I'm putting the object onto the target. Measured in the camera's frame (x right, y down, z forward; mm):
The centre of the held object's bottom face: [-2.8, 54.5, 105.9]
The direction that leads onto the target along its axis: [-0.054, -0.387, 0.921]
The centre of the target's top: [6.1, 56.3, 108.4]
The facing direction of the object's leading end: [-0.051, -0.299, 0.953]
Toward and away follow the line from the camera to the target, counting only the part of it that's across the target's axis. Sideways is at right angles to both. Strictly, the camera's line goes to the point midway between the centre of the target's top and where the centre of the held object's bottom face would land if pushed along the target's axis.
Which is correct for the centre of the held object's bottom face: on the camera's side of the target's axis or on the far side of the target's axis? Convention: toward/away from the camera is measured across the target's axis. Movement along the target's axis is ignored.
camera's side

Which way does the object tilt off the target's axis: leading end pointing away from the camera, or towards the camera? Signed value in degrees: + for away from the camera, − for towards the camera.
5

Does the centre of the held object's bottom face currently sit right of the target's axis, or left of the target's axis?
left

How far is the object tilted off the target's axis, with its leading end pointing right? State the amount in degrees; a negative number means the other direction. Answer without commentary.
0
